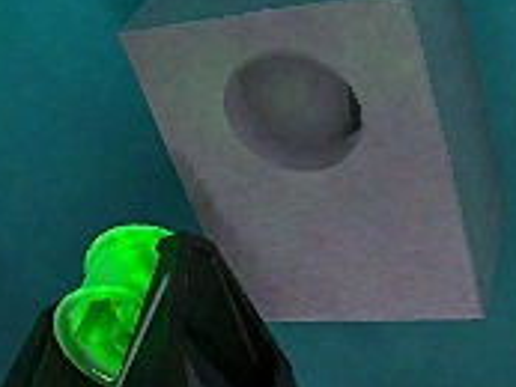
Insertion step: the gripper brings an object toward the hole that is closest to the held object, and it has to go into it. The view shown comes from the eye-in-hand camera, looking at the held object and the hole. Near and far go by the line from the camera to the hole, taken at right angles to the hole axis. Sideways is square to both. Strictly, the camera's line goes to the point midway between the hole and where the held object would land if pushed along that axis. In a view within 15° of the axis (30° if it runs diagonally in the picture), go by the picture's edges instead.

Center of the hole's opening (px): [291, 113]
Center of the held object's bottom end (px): [156, 281]
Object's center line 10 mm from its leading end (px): [133, 333]
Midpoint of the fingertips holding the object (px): [133, 271]
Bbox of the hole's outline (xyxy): [223, 50, 362, 171]
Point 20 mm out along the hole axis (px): [250, 195]
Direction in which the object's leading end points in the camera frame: [0.25, -0.62, 0.75]
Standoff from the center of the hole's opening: 30.9 mm
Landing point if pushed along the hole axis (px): [230, 149]
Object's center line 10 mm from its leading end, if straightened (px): [127, 333]
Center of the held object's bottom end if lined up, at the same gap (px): [223, 248]
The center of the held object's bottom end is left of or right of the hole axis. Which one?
Left
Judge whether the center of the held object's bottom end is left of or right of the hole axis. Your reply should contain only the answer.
Left
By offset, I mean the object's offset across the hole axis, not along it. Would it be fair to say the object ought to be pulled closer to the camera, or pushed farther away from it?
pulled
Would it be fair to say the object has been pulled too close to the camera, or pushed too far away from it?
pushed
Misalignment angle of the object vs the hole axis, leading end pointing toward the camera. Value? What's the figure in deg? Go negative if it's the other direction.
-3
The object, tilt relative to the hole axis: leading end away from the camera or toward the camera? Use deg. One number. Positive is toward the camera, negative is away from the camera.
-3
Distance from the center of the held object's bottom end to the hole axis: 13.4 mm
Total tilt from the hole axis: 5 degrees
